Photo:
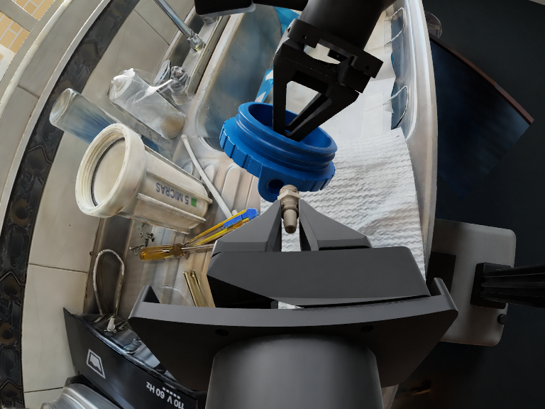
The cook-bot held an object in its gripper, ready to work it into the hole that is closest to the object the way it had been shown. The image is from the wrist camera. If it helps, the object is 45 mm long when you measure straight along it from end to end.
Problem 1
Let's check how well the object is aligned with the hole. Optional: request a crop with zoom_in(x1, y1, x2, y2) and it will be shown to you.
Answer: zoom_in(230, 120, 360, 250)
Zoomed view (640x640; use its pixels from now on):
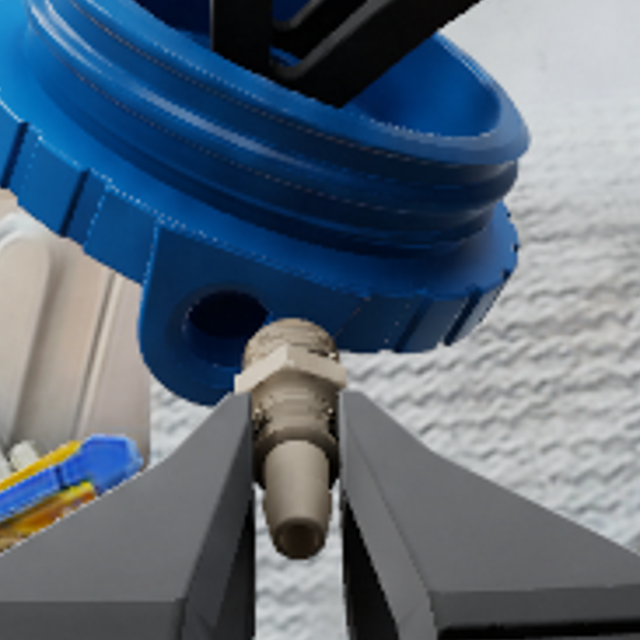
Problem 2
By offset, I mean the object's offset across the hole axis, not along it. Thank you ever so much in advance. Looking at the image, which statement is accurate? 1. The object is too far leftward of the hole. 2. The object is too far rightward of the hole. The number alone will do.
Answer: 2
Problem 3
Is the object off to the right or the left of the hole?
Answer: It's off to the right.
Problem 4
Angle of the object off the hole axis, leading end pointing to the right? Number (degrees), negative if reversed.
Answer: 1.5
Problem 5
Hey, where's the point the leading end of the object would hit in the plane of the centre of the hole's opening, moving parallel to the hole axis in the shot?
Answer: [285, 295]
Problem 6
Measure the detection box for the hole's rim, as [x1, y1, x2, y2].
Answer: [172, 287, 285, 383]
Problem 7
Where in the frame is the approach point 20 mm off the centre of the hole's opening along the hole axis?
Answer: [230, 413]
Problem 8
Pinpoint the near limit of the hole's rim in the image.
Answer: [225, 287]
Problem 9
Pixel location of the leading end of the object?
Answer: [291, 361]
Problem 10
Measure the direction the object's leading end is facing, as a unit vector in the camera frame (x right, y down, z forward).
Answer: [0.03, -0.47, 0.88]
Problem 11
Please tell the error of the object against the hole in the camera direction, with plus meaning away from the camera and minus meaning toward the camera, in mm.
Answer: -6.7 mm
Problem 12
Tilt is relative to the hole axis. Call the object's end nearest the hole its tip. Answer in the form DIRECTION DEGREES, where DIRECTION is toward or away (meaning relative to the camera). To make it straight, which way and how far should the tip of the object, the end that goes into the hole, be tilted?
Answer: toward 7.5
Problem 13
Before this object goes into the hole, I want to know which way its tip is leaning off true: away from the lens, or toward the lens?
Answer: Away from the lens
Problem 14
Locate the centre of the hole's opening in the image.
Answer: [228, 336]
